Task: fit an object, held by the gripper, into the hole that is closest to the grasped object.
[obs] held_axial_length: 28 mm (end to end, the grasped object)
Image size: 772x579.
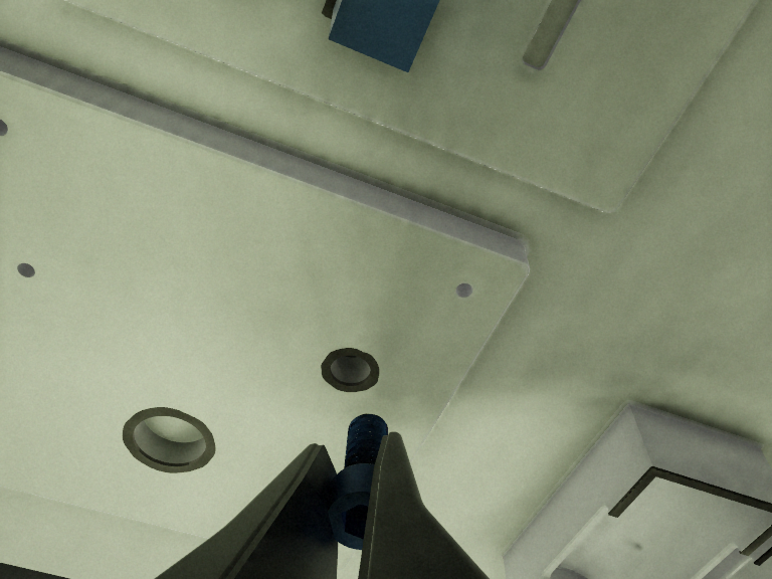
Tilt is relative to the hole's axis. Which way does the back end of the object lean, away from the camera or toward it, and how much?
Toward the camera, 12 degrees.
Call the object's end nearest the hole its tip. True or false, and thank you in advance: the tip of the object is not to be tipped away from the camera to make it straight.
True
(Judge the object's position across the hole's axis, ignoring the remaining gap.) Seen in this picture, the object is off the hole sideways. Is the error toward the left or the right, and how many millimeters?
Toward the right, 4.6 mm
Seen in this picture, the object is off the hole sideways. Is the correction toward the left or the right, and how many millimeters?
Toward the left, 4.6 mm
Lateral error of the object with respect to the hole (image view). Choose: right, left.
Right
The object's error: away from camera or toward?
Away from the camera.
